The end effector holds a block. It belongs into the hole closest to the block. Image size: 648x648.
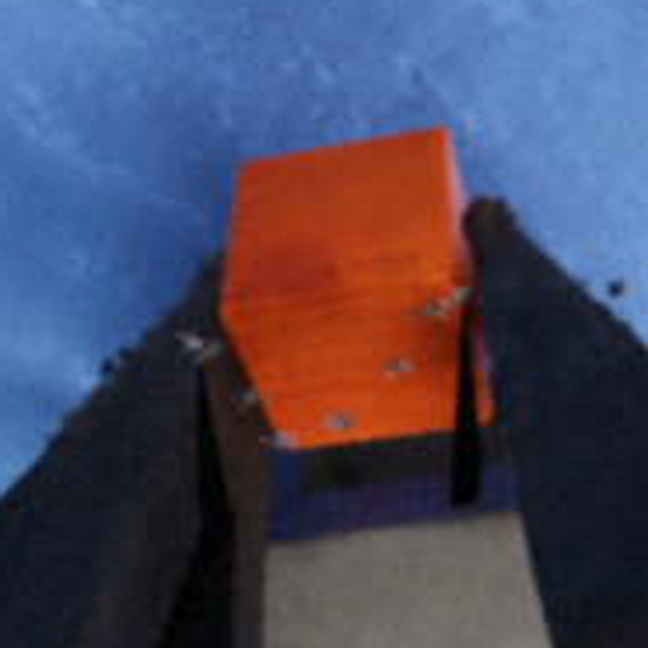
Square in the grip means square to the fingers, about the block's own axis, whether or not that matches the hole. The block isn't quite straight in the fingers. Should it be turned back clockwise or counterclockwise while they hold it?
It should be turned back counterclockwise, 3 degrees.
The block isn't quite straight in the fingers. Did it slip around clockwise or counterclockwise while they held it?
It slipped around clockwise, 3 degrees.
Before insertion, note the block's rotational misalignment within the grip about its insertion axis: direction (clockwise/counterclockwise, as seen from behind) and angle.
Clockwise, 3°
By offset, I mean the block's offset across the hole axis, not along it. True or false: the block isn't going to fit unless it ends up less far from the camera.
False
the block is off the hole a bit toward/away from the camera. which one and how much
toward, 7.0 mm
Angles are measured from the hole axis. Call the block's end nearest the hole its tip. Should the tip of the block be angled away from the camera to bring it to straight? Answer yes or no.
no
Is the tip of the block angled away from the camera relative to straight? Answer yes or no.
yes
